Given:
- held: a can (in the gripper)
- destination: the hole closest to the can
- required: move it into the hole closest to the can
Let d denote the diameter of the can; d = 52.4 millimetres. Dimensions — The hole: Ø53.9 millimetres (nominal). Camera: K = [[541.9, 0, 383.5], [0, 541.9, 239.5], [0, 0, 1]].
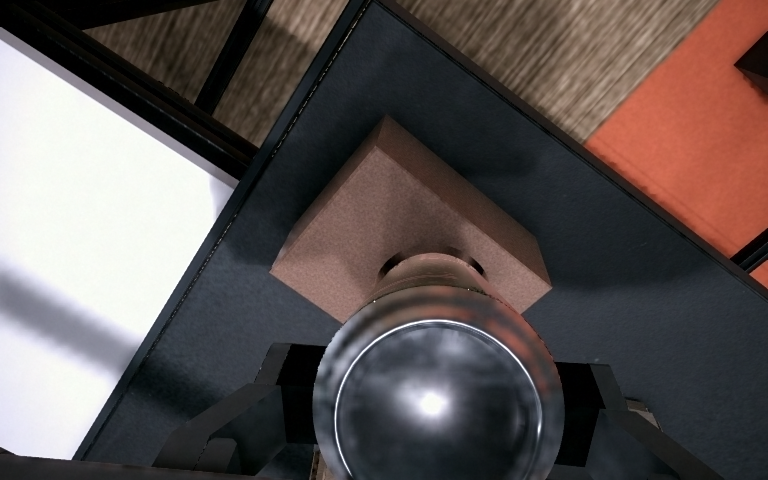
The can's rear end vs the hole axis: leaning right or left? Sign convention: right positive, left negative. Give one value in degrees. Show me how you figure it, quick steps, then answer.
Leading end at (432, 311)
50 mm back along its center line: (433, 334)
If it were straight, that would be at (431, 392)
The difference has a component of 0.9 px right
At about 2.85 px/mm, that's 0.9 / 2.85 = 0.3 mm
Its rear end leans asin(0.3 / 50) = 0° that way
Final answer: 0
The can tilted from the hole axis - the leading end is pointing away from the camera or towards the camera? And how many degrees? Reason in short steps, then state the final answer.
Leading end at (432, 311)
50 mm back along its center line: (433, 334)
If it were straight, that would be at (431, 392)
The difference has a component of 48.5 px towards the camera
At about 2.2 px/mm, that's 48.5 / 2.2 = 22.0 mm
Its rear end leans asin(22.0 / 50) = 26° that way, so its leading end points away from the camera
Final answer: 26° away
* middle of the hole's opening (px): (431, 295)
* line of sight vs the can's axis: 9°
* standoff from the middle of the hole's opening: 12.0 mm
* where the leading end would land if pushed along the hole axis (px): (433, 296)
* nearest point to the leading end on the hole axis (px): (431, 310)
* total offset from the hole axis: 0.7 mm
